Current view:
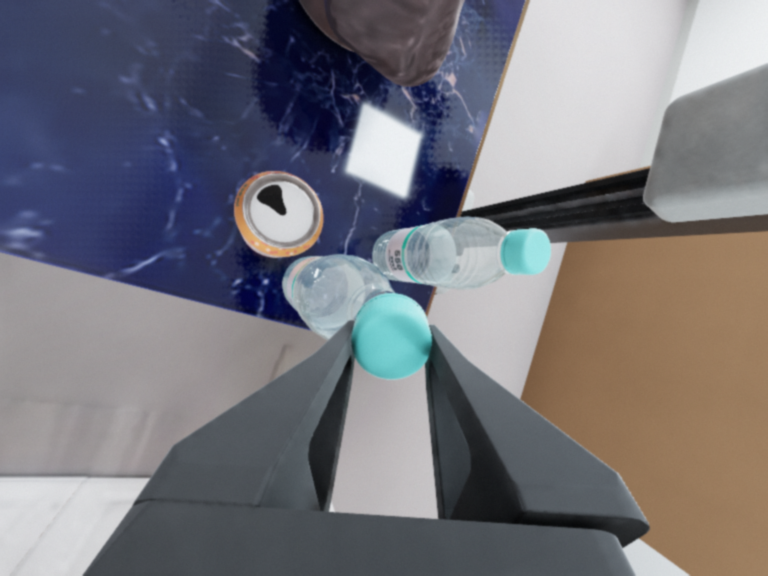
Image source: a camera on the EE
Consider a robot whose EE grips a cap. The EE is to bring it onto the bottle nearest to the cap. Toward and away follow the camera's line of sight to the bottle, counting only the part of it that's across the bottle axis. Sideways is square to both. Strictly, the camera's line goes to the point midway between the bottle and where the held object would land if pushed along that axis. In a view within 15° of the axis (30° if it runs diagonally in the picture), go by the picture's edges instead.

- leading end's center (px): (391, 327)
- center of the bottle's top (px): (375, 311)
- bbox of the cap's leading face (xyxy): [354, 293, 427, 360]
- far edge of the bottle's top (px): (397, 322)
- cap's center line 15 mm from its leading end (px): (391, 344)
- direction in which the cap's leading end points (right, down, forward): [0.02, -0.28, 0.96]
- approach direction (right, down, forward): [-0.43, -0.09, 0.90]
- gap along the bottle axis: 3.46 cm
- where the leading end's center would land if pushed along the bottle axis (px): (361, 313)
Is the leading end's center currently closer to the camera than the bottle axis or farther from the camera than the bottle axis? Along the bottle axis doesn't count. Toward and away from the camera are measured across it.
closer
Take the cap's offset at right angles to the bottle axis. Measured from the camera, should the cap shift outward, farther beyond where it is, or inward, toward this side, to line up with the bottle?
Outward
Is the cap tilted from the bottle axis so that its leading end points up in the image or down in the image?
up
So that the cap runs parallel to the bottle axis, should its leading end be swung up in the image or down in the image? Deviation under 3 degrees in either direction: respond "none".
down
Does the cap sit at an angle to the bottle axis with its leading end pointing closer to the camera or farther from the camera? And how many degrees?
farther, 19 degrees
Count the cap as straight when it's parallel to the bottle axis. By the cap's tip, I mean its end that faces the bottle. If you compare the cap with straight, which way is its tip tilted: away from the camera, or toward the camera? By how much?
Away from the camera, 19 degrees
